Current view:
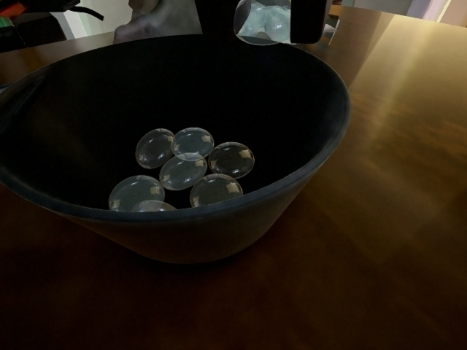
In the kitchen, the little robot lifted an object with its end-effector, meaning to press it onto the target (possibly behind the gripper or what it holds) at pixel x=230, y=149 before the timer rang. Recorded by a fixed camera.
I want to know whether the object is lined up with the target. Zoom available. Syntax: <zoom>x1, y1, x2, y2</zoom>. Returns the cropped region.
<zoom>140, 0, 390, 250</zoom>
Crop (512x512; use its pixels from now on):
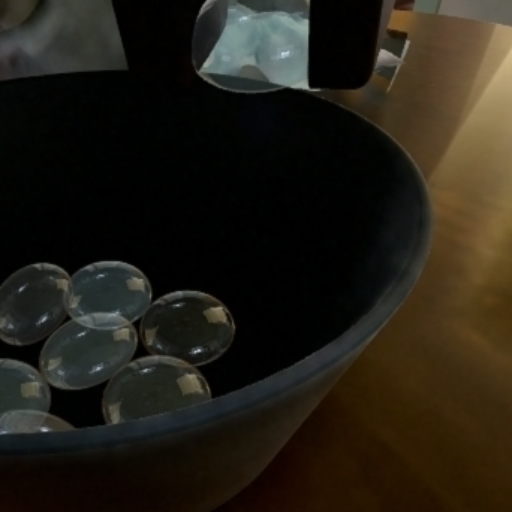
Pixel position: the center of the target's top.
[186, 306]
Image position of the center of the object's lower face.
[264, 64]
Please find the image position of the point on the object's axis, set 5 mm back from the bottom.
[262, 21]
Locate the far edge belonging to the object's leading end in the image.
[260, 34]
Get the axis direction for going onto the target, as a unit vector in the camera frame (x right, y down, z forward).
[0.01, 0.69, 0.73]
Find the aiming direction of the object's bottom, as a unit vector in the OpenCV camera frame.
[0.16, 0.56, 0.82]
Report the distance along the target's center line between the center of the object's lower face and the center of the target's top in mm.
41.0 mm
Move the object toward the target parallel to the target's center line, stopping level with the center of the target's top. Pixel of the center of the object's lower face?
[243, 303]
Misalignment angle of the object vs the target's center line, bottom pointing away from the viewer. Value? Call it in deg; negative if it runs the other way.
9
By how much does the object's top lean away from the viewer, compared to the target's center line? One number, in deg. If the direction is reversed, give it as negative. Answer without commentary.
-9
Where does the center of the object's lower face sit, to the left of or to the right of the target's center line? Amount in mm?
11.0 mm right
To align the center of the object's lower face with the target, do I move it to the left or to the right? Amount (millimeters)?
11.0 mm left
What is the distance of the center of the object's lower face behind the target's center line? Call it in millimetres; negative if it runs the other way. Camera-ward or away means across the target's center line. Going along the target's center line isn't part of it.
1.4
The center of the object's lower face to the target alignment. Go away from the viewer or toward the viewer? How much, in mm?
1.4 mm toward
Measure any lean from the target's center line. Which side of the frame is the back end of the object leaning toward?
Left
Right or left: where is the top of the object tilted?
left
